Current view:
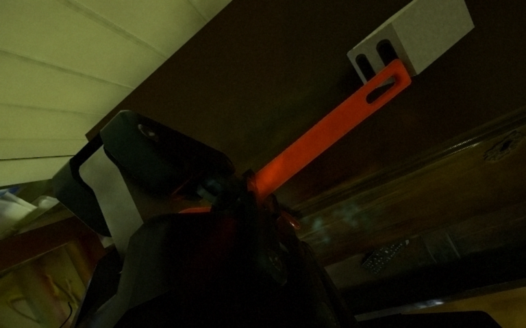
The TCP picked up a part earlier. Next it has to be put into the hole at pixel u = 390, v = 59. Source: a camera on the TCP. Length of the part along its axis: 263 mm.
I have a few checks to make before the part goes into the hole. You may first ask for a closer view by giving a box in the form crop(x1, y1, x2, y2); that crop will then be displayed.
crop(310, 0, 480, 170)
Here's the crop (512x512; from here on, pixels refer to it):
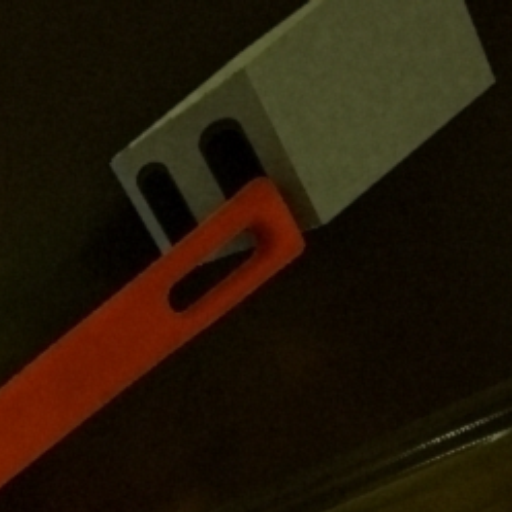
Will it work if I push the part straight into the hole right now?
No. Tilt the part's back end 7 degrees towards the camera, pivoting on its leading end. Move the part 0.0130 m up in the image and 0.0062 m away from the camera. Then guide it straight in.
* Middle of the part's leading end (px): [283, 211]
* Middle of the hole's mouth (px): [240, 178]
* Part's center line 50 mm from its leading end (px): [111, 351]
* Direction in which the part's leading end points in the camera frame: [0.76, -0.64, -0.11]
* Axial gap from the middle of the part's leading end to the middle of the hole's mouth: 0.0036 m
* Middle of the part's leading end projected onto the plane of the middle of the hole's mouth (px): [295, 201]
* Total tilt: 7 degrees
